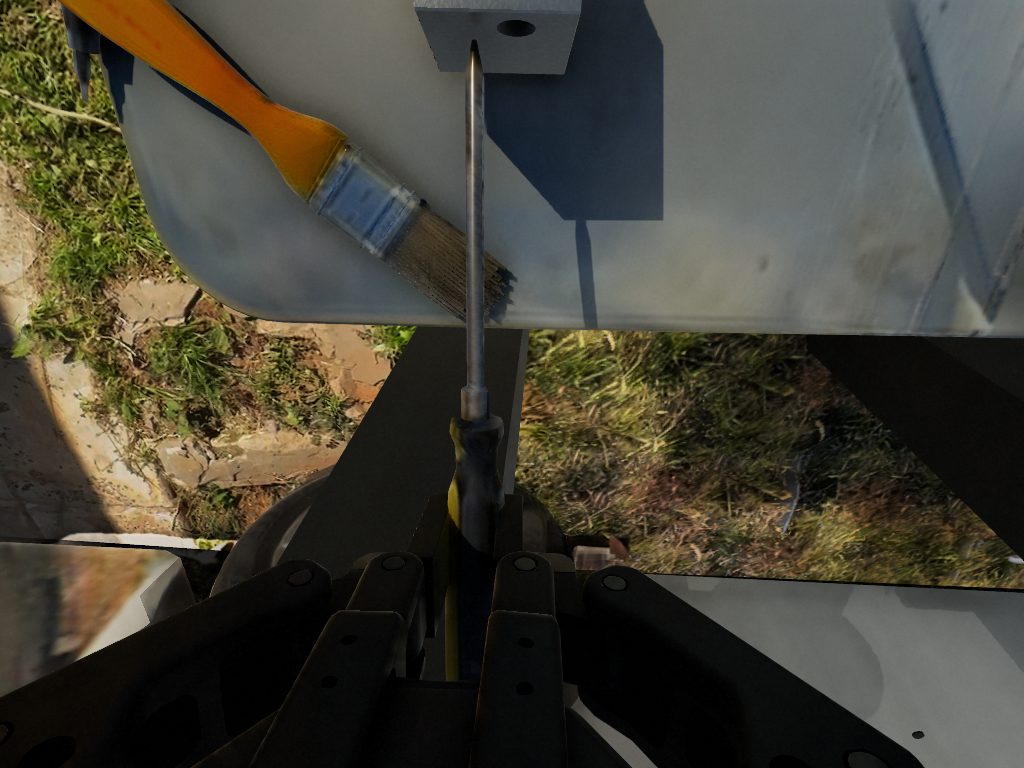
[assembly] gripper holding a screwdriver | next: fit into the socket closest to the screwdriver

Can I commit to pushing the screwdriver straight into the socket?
Not yet. Shift the screwdriver 10 mm to the right and 2 mm toward the viewer. Then push it straight in.
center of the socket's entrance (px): (516, 28)
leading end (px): (474, 40)
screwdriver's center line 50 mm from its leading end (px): (473, 256)
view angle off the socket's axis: 70°
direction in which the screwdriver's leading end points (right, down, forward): [0.02, -0.98, -0.21]
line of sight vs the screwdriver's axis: 69°
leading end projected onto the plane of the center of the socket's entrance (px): (474, 30)
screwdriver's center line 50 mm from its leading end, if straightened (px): (473, 256)
